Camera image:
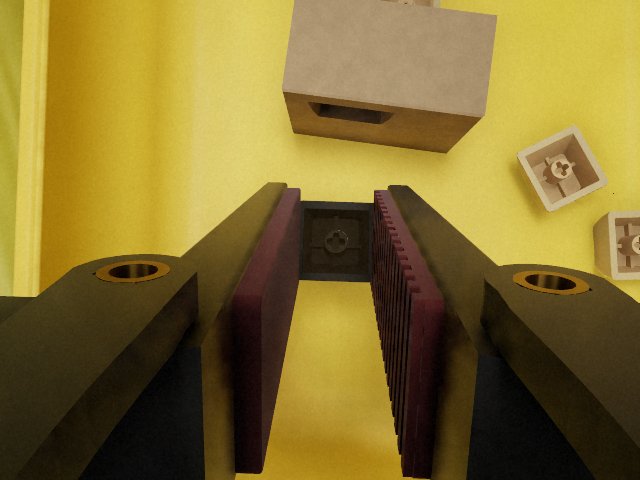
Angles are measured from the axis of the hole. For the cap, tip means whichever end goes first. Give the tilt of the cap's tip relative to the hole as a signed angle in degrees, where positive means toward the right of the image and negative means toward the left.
-6°
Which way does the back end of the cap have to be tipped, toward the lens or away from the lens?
Away from the lens
